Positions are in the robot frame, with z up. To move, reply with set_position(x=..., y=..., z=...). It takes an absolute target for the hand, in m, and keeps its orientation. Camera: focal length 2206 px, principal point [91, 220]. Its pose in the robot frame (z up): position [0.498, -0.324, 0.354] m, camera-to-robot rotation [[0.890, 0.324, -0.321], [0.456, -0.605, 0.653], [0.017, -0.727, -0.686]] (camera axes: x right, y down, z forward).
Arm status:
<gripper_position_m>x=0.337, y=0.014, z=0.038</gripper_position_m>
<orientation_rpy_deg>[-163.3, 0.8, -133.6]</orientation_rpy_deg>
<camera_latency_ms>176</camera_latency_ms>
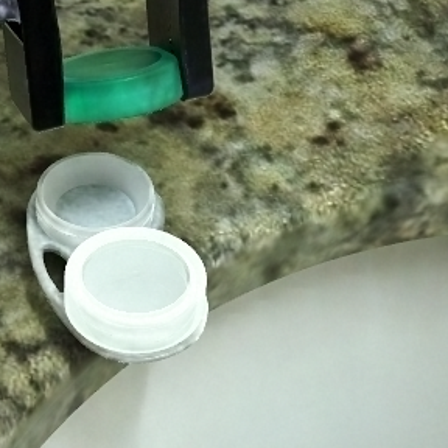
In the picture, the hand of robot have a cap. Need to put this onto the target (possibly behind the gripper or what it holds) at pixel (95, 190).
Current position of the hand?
x=0.337, y=0.014, z=0.038

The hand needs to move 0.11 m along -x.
set_position(x=0.227, y=0.014, z=0.038)

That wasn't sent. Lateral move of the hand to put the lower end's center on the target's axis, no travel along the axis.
set_position(x=0.335, y=0.010, z=0.038)
